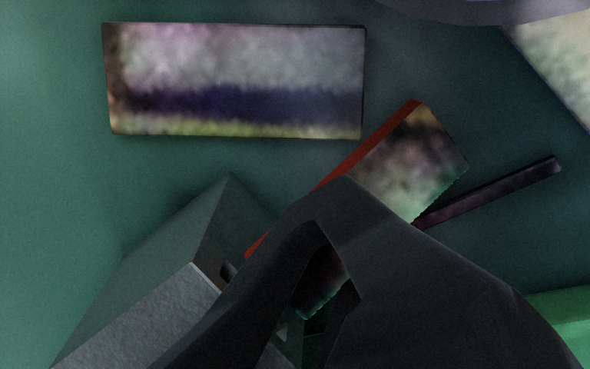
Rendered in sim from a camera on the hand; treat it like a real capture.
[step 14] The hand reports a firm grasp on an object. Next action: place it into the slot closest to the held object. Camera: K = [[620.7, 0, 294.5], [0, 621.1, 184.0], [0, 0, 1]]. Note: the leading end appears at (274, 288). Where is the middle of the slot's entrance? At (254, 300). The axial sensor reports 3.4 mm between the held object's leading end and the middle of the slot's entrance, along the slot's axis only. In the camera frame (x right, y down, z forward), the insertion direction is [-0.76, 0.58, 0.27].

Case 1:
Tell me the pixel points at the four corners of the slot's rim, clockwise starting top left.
(224, 257), (287, 323), (285, 343), (218, 274)
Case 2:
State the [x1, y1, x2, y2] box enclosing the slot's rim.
[218, 257, 287, 343]
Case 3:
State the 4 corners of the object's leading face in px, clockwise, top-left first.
(241, 254), (297, 309), (306, 322), (248, 266)
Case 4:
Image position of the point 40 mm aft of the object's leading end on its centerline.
(417, 155)
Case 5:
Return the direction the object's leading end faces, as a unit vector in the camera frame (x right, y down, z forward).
[-0.73, 0.68, -0.03]
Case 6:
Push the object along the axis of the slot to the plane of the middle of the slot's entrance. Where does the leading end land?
(261, 297)
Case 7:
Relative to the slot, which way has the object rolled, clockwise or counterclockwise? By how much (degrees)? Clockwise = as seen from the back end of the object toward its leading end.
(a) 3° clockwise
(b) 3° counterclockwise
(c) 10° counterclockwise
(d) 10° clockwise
c
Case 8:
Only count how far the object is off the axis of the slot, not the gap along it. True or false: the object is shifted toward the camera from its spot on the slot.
False
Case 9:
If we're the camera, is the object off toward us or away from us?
away from us
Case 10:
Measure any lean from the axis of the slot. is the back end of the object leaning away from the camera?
yes
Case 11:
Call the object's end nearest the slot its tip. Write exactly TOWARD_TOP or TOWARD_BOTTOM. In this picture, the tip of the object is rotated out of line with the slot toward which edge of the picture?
TOWARD_BOTTOM
